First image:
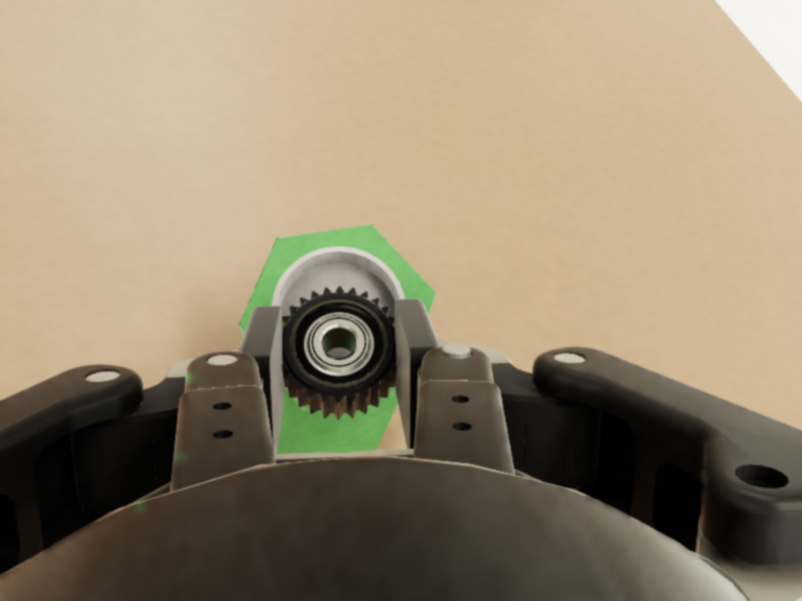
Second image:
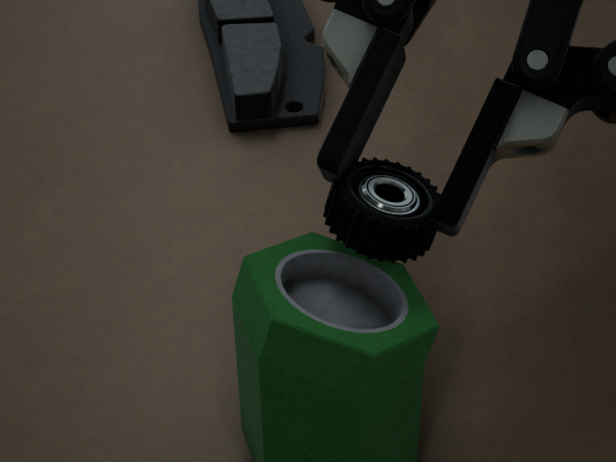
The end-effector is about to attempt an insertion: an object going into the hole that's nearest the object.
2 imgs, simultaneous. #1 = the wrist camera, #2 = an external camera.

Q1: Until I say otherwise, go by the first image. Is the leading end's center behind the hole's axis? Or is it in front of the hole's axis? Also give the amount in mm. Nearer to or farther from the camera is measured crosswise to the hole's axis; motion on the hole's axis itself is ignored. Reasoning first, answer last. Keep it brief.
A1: The first image: leading end at [339, 363], hole at [339, 307]
The second image: leading end at [377, 228], hole at [342, 289]
Let g be the gap along the axis, d the offset away from the first image's camera, and s the offset to the right in the first image
s ≈ 0.5 mm
In the first image it looks -13.1 mm out along the axis: 0.35 g + 0.94 d = -13.1
In the second image it looks 17.5 mm out along the axis: 0.85 g - 0.52 d + 0.11 s = 17.5
Solving: g = 9.8 mm, d = -17.6 mm
Final answer: In front, 17.6 mm

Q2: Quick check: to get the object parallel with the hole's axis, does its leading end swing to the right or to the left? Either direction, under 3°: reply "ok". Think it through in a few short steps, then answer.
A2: Leading end at [339, 363]
10 mm back along its center line: [339, 345]
If it were straight, that would be at [339, 350]
The difference has a component of 1.0 px to the left
At about 4.46 px/mm, that's 1.0 / 4.46 = 0.2 mm
Its back end leans asin(0.2 / 10) = 1° that way, so its leading end points to the right
Final answer: ok

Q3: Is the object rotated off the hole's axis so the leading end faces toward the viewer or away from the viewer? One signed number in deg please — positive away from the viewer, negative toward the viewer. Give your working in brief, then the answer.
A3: If it were straight, the object would be seen about 17° from end-on
It's seen about 23° from end-on
Its back end leans 23 - 17 = 6° away from the viewer, so its leading end points toward the viewer
Final answer: -6
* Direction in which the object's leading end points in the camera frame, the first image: [-0.06, 0.46, 0.89]
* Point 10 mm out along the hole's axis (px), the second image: [353, 256]
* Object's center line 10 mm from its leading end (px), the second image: [388, 197]
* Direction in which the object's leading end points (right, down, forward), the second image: [-0.24, 0.76, 0.60]
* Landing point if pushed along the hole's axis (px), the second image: [366, 259]
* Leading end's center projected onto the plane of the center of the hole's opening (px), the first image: [339, 374]

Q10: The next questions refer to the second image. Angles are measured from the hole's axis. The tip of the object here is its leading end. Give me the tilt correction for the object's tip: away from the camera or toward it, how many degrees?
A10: Toward the camera, 7°
